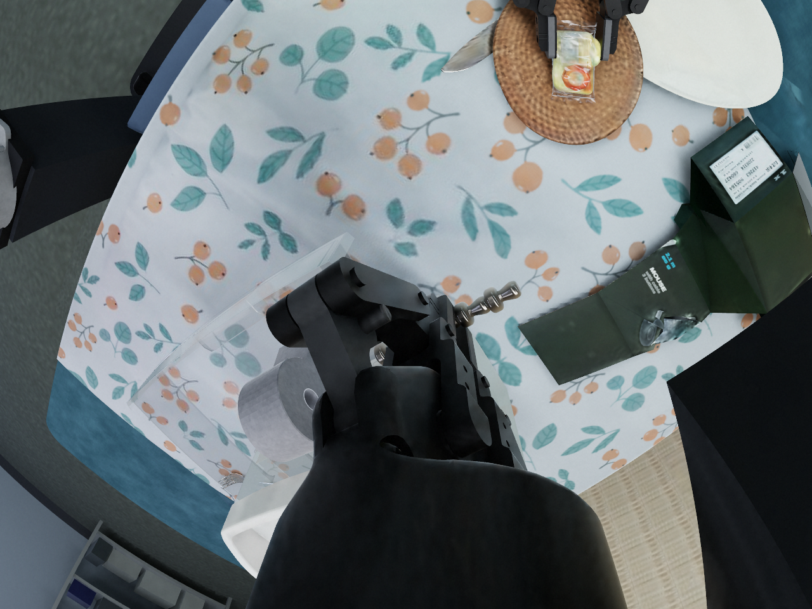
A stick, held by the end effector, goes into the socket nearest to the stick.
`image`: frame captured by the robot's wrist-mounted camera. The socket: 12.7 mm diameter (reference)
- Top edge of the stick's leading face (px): (374, 345)
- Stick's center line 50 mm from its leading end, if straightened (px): (464, 310)
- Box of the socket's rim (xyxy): [304, 389, 319, 410]
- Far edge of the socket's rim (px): (317, 396)
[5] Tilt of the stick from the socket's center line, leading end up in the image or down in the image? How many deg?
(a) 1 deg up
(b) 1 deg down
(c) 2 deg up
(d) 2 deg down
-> c
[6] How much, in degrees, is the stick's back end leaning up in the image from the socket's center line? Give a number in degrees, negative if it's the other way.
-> -2
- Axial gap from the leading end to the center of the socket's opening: 50 mm
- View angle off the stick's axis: 61 deg
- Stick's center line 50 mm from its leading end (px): (464, 314)
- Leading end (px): (379, 355)
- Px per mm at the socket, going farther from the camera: 1.0
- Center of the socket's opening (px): (312, 399)
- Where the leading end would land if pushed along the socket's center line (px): (308, 393)
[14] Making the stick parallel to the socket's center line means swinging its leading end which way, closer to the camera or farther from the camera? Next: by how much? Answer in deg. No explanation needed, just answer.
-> Closer, 7 deg
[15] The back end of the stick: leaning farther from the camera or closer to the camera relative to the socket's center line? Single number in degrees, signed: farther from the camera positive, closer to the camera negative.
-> -7
